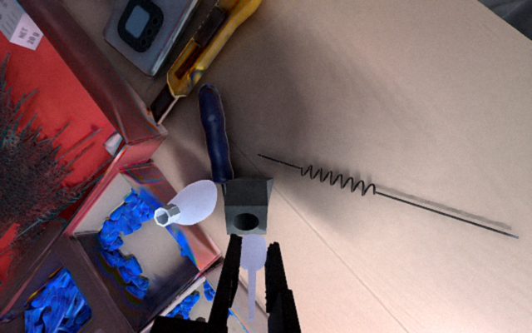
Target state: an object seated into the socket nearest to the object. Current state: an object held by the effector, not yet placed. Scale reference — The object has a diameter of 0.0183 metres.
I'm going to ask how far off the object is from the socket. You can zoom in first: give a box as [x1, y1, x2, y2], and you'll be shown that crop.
[150, 133, 350, 333]
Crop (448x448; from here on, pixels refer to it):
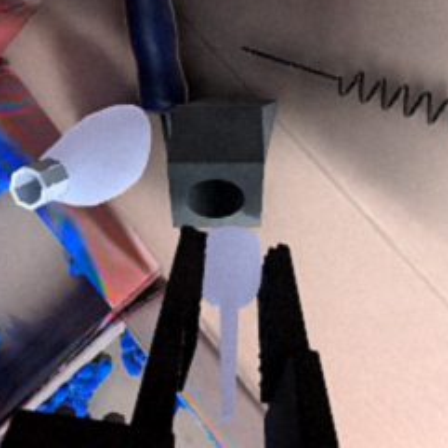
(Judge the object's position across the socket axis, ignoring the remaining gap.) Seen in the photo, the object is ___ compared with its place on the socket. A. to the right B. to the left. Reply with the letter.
A
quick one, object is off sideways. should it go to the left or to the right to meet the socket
to the left
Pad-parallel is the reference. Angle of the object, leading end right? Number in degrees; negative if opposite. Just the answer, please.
-3
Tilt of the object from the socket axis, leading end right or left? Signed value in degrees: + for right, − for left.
0
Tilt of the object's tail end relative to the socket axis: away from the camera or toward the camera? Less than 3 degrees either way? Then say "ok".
ok
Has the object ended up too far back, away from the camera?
No
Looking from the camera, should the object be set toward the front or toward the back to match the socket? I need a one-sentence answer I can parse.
It should be set toward the back.
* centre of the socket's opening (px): (215, 199)
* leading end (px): (230, 245)
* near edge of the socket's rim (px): (215, 179)
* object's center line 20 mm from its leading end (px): (229, 311)
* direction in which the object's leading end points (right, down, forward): [-0.03, -0.58, 0.82]
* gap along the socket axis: 18.7 mm
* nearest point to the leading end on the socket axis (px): (213, 250)
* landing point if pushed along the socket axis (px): (231, 195)
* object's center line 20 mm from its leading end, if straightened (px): (229, 312)
